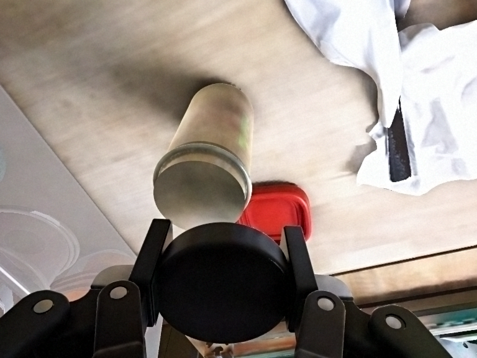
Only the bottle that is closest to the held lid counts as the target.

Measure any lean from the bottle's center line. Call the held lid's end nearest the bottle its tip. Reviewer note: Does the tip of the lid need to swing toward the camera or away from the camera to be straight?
The tip needs to swing 9° toward the camera.

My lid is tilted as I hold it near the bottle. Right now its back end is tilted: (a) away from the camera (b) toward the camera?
b

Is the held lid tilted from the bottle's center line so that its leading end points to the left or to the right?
left

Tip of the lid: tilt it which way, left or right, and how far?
2° to the right
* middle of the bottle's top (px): (199, 199)
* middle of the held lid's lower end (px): (224, 275)
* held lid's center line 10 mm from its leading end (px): (223, 295)
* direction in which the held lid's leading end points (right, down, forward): [0.00, -0.45, 0.89]
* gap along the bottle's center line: 42.0 mm
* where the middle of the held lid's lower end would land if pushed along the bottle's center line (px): (232, 205)
